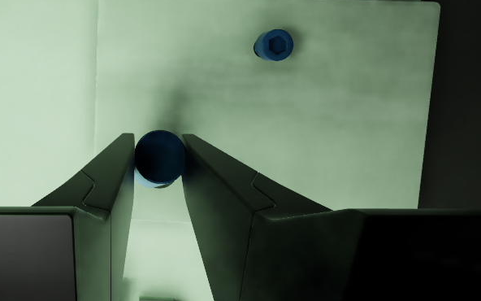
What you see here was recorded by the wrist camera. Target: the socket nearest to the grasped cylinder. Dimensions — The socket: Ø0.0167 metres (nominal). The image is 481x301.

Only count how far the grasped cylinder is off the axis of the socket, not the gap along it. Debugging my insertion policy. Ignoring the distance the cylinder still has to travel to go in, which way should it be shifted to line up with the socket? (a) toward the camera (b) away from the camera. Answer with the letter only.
b
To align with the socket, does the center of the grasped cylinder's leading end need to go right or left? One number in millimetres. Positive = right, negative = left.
4.3
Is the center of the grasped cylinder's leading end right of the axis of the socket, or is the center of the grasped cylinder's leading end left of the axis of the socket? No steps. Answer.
left
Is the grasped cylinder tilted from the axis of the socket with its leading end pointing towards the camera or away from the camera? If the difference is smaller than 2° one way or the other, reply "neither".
away
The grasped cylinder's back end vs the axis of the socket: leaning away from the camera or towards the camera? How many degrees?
towards, 24°
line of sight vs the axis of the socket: 20°
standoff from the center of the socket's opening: 5.1 mm
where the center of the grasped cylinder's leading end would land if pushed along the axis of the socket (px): (150, 165)
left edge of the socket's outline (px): (141, 171)
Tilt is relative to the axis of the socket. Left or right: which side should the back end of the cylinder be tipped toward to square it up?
Left
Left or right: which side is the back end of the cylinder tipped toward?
Right
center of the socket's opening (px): (159, 170)
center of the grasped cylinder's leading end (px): (150, 168)
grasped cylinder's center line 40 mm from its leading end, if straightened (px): (151, 213)
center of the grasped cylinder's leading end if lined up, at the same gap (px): (160, 174)
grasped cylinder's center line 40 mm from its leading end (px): (157, 158)
